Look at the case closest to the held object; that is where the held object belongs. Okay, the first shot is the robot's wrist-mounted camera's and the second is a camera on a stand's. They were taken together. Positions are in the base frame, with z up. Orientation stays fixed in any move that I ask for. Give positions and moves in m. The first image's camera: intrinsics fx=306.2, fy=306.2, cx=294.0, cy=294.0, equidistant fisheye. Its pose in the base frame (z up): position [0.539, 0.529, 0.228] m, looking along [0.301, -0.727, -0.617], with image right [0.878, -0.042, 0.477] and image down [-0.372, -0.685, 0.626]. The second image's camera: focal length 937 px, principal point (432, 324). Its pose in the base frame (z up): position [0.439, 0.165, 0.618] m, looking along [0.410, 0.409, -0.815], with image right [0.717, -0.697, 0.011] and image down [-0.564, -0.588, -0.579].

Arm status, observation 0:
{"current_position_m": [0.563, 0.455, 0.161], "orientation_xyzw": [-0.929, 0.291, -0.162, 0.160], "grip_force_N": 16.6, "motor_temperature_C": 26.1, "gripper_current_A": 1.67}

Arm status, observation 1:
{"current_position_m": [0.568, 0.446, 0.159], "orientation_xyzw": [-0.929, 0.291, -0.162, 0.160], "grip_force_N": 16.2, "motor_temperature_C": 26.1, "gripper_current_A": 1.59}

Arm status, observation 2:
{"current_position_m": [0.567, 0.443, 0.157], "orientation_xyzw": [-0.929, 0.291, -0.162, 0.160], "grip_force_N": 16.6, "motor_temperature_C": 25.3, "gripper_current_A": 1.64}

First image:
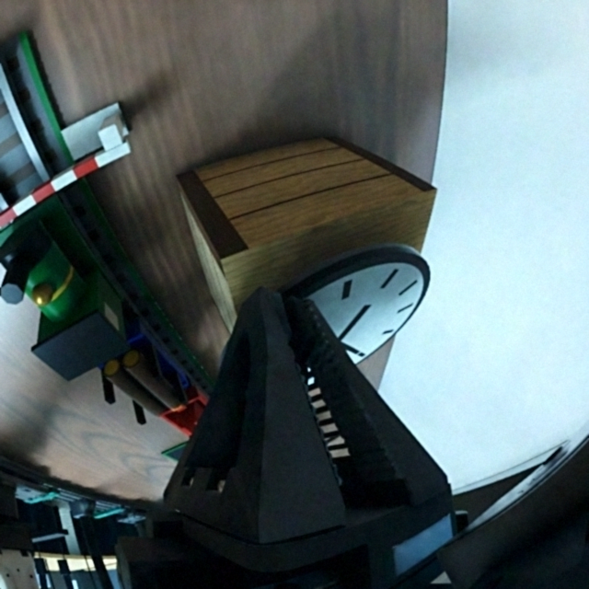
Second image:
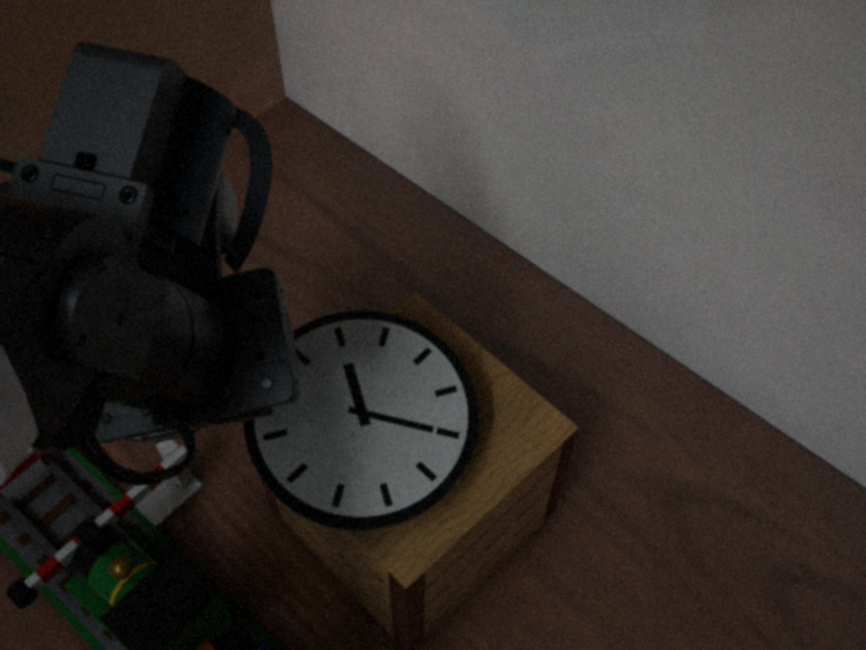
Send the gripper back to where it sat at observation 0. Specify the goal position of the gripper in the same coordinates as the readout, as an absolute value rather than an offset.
[0.563, 0.455, 0.161]

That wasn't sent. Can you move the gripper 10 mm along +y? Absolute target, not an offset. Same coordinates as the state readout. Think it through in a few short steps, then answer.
Now at [0.567, 0.443, 0.157]
Move by [0.000, 0.010, 0.000]
x: 0.567 + 0.000 = 0.567
y: 0.443 + 0.010 = 0.453
z: 0.157 + 0.000 = 0.157
Answer: [0.567, 0.453, 0.157]

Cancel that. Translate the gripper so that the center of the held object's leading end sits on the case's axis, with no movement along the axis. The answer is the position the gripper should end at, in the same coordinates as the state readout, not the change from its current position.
[0.593, 0.430, 0.157]
